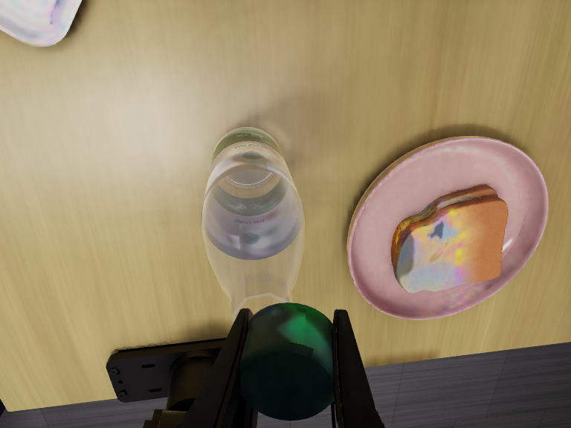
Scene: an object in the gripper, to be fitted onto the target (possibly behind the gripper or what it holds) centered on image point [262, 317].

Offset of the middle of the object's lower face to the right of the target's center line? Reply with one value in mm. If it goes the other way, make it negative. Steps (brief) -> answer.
Leading end at [290, 341], target at [262, 317]
Gap along the axis ≈ 22.0 mm
Pushed straight on, it lands at [283, 299]
Its miss has a component of 22.6 px to the right
Scale that way ≈ 2.55 px/mm
Offset = 22.6 / 2.55 = 8.9 mm
=> 8.9
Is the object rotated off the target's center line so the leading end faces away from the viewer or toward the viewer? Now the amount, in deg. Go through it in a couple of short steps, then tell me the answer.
If it were straight, the object would be seen about 46° from end-on
It's seen about 43° from end-on
Its back end leans 46 - 43 = 3° toward the viewer, so its leading end points away from the viewer
=> Away, 3°
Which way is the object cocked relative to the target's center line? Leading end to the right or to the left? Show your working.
Leading end at [290, 341]
10 mm back along its center line: [288, 364]
If it were straight, that would be at [295, 365]
The difference has a component of 6.2 px to the left
At about 3.23 px/mm, that's 6.2 / 3.23 = 1.9 mm
Its back end leans asin(1.9 / 10) = 11° that way, so its leading end points to the right
=> Right
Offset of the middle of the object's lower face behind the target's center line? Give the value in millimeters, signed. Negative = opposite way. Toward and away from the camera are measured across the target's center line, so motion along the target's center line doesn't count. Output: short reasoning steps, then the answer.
Leading end at [290, 341], target at [262, 317]
Gap along the axis ≈ 22.0 mm
Pushed straight on, it lands at [283, 299]
Its miss has a component of 15.0 px toward the viewer
Scale that way ≈ 1.99 px/mm
Offset = 15.0 / 1.99 = 7.5 mm
=> -7.5
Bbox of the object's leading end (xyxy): [243, 302, 338, 376]
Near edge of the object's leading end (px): [286, 302]
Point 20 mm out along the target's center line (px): [266, 357]
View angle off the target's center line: 42°
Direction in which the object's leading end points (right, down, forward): [0.07, -0.39, 0.92]
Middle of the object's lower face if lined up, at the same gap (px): [267, 361]
